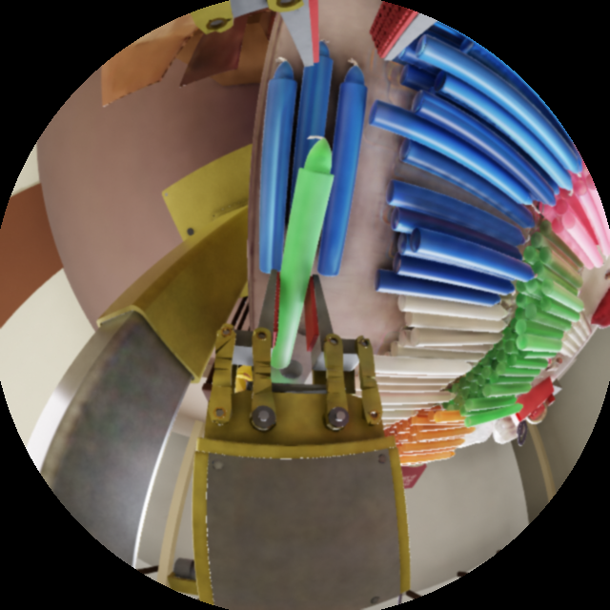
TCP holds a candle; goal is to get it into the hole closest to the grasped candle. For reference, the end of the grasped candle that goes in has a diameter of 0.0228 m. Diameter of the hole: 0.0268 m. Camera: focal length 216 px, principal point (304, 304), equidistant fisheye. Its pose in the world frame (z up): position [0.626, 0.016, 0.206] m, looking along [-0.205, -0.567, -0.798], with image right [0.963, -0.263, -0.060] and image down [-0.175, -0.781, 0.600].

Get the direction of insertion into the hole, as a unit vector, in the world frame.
[-0.36, -0.93, 0.00]

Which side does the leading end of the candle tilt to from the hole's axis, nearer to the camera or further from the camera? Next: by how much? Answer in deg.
nearer, 1°

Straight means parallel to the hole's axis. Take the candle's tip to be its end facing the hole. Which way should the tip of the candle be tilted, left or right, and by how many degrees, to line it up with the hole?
Right, 5 degrees

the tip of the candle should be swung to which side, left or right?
right

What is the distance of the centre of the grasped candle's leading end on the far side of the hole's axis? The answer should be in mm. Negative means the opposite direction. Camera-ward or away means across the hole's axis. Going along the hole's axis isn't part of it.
-2

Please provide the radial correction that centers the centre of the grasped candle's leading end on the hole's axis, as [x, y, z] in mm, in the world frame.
[12.6, -4.8, -2.7]

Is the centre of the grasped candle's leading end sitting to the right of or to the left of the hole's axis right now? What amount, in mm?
left, 14 mm

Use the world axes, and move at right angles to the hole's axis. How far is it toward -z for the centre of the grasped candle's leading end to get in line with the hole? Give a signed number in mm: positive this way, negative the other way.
3
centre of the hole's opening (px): (291, 368)
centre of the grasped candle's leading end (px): (279, 360)
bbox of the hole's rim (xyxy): [279, 359, 303, 378]
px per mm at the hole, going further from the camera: 0.7
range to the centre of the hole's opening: 24.6 cm
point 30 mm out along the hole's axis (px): (292, 351)
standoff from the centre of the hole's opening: 16 mm
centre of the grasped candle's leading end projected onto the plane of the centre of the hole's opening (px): (278, 369)
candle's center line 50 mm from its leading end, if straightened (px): (280, 326)
